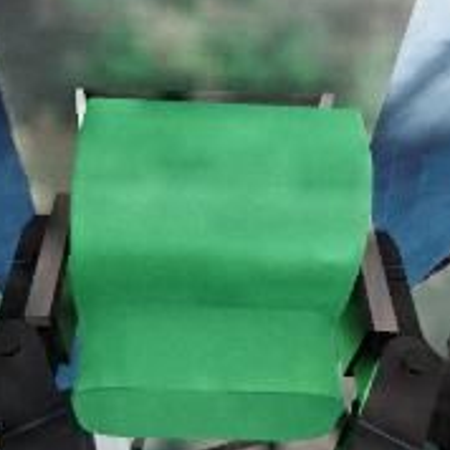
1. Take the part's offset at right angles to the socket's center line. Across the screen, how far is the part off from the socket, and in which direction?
3.7 mm to the right

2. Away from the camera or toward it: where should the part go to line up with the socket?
Away from it

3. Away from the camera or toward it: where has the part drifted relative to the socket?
Toward it
